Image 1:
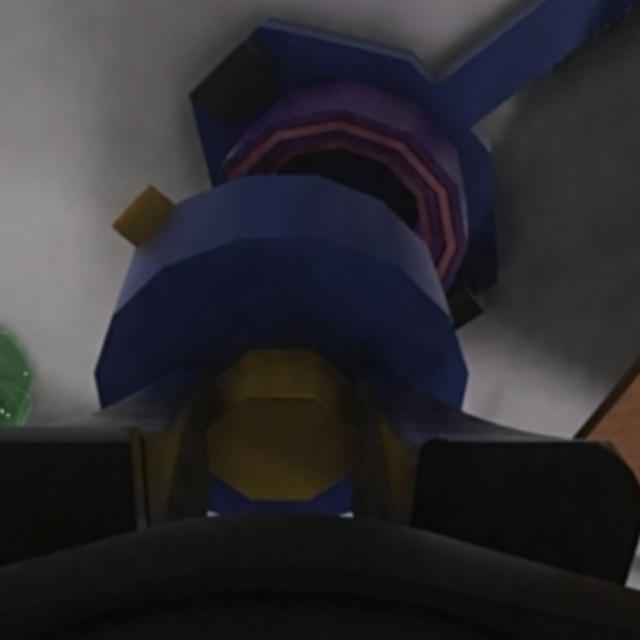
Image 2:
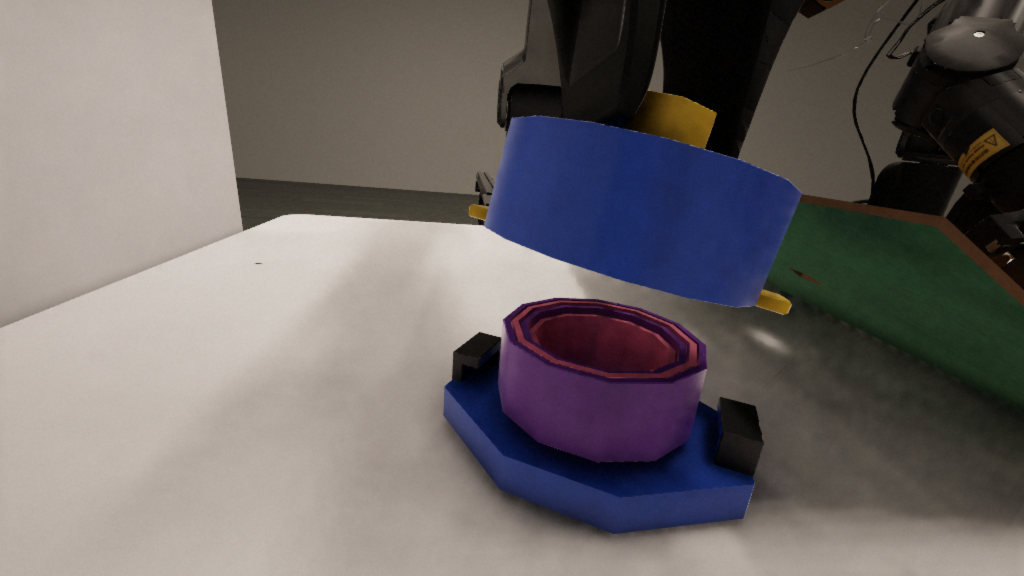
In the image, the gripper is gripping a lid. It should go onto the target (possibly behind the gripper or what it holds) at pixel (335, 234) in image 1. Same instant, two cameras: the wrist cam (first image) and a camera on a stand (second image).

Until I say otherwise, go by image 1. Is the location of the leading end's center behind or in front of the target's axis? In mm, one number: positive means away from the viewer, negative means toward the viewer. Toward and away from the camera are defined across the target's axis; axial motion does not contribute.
+11

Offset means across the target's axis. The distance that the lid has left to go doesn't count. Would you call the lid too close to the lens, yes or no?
No

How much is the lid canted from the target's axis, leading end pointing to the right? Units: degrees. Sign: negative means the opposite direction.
-11

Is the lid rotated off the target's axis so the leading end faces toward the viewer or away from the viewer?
Away

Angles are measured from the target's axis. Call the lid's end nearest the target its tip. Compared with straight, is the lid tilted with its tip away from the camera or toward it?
It's tilted with its tip away from the camera.
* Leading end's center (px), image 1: (281, 324)
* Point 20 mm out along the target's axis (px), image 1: (322, 277)
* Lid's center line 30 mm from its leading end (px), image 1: (281, 416)
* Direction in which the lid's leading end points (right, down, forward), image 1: [0.03, -0.59, 0.81]
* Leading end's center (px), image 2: (611, 258)
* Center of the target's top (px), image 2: (602, 331)
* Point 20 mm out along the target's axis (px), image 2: (612, 270)
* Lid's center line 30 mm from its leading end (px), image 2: (648, 146)
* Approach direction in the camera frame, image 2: [-0.08, 0.95, 0.31]
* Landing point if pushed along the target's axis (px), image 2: (597, 346)
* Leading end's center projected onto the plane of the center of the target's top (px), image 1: (303, 264)
